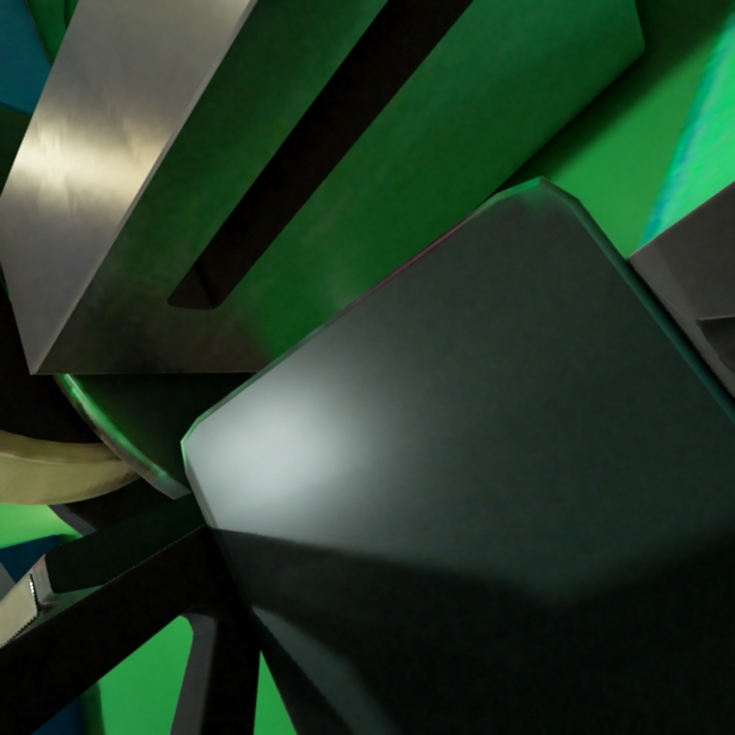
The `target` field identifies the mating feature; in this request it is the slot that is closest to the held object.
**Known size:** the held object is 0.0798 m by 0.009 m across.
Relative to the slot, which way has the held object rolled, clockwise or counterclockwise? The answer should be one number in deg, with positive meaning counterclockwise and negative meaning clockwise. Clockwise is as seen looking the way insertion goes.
-11.5
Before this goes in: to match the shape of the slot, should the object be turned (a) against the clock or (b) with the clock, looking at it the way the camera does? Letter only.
a
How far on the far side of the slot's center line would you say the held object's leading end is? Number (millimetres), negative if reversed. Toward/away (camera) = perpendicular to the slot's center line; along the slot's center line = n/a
+3.1
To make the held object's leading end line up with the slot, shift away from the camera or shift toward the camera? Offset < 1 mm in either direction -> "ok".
toward
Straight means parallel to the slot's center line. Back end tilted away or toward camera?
away
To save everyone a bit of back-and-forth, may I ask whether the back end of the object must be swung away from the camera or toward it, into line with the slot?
Toward
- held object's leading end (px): (336, 320)
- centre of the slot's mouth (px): (301, 167)
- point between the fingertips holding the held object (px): (411, 441)
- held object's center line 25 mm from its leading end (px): (409, 451)
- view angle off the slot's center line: 47.6 degrees
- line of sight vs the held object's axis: 69.0 degrees
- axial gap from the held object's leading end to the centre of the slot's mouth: 29.0 mm
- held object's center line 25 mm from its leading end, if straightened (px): (406, 450)
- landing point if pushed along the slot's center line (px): (271, 198)
